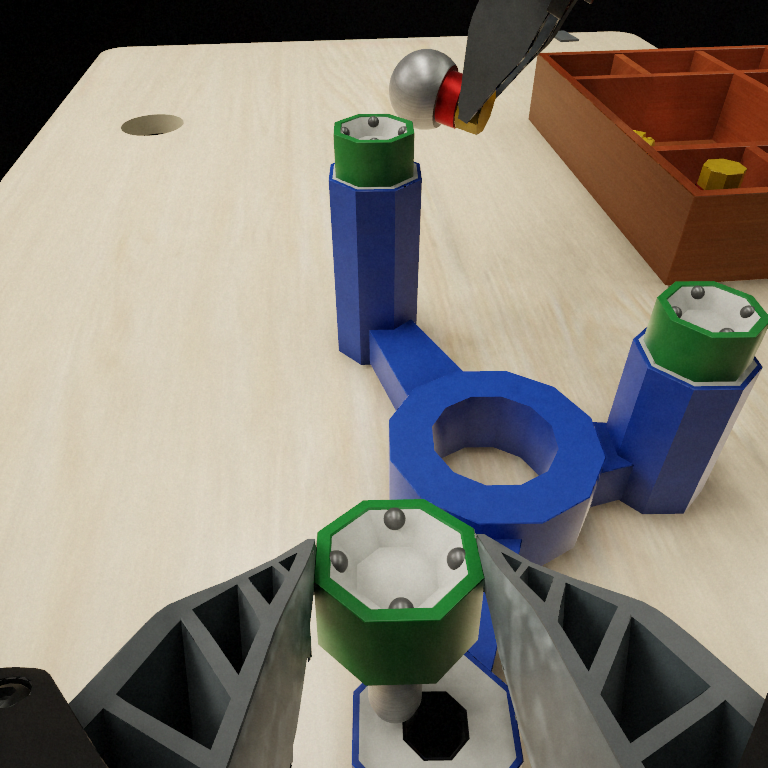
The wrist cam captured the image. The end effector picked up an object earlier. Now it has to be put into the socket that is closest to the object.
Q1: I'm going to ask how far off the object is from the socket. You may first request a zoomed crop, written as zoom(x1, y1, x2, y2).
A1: zoom(250, 498, 520, 768)
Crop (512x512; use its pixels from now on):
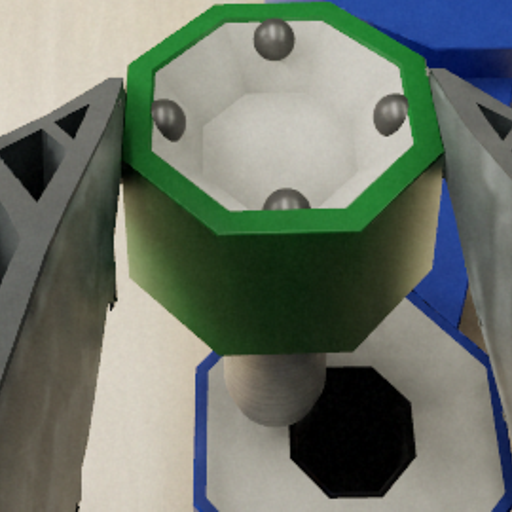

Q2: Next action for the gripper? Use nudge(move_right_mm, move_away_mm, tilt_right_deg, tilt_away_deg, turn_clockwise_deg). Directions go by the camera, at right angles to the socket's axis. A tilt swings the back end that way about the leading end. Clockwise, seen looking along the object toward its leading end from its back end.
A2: nudge(9.0, -2.4, 1, -10, 0)

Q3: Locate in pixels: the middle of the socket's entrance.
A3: (351, 430)

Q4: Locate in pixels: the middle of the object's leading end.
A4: (274, 388)

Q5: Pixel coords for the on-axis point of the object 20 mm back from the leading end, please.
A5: (276, 274)

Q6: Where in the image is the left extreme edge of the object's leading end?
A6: (229, 383)

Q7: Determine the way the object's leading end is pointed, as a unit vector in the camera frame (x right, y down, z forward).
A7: [0.00, 0.86, 0.51]

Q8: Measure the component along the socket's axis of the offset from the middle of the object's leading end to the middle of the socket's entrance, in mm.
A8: 3.0 mm

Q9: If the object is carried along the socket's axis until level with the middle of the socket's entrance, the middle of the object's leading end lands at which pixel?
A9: (274, 399)
